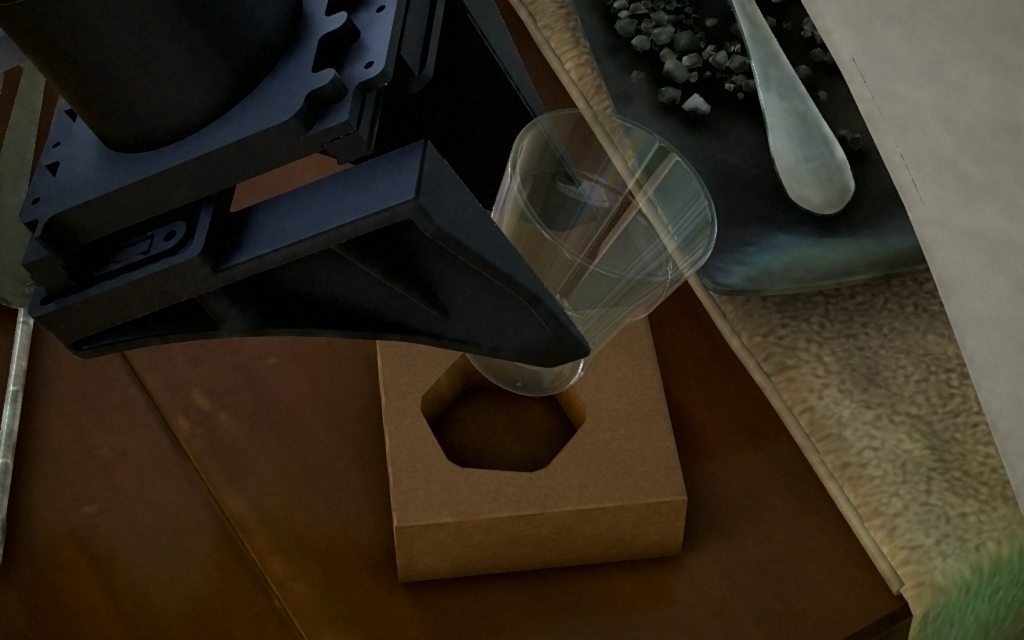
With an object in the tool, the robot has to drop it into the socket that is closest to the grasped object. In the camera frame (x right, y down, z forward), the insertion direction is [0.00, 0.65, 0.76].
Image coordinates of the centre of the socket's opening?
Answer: (503, 408)
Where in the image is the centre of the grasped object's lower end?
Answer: (519, 342)
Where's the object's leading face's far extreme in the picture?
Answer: (519, 291)
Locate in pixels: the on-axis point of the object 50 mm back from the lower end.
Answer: (595, 223)
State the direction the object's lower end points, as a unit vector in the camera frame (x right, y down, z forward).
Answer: [-0.37, 0.59, 0.72]
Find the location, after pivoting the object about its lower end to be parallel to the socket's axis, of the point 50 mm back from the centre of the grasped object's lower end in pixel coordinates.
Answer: (520, 209)
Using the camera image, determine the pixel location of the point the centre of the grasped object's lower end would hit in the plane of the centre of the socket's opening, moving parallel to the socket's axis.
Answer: (518, 419)
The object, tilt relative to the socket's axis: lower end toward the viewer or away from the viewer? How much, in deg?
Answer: Away, 1°
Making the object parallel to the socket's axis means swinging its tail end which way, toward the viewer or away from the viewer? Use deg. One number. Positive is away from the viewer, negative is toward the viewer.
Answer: 1
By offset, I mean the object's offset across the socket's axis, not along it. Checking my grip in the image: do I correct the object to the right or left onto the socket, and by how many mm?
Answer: Left, 4.2 mm
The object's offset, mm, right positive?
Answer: 4.2 mm
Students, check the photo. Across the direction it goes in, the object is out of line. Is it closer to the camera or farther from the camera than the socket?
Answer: Closer
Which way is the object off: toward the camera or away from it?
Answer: Toward the camera, 3.8 mm.
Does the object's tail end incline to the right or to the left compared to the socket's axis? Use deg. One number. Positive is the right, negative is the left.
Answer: 22
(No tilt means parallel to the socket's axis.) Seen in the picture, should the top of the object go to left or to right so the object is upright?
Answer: left
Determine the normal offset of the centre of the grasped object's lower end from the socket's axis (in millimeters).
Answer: 5.7 mm
